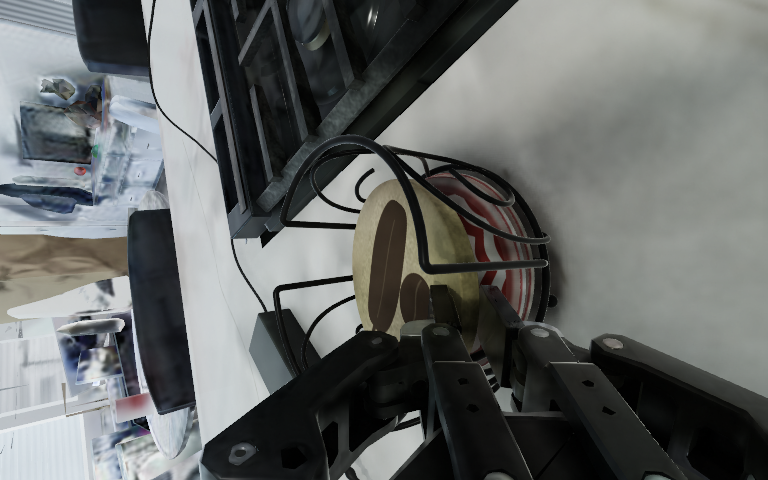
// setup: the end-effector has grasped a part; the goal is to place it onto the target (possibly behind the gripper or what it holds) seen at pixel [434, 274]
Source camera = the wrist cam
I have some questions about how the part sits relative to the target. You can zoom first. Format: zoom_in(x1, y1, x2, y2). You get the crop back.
zoom_in(250, 130, 600, 480)
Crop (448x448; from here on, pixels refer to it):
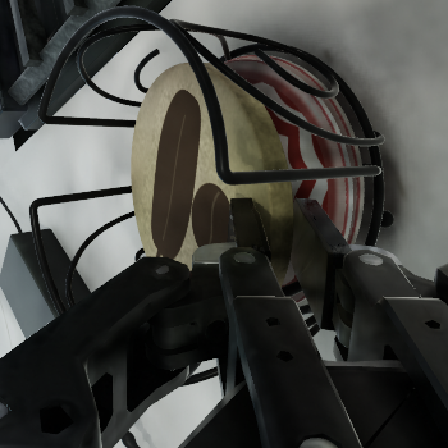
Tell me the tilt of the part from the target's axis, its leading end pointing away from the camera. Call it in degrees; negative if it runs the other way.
-11
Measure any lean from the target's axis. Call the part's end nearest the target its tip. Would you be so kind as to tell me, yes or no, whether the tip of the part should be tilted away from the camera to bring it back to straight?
Yes
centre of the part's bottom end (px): [206, 192]
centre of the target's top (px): [236, 184]
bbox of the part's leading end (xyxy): [148, 63, 294, 324]
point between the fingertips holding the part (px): [270, 228]
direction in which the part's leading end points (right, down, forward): [0.87, -0.07, 0.48]
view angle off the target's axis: 44°
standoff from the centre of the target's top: 16.7 mm
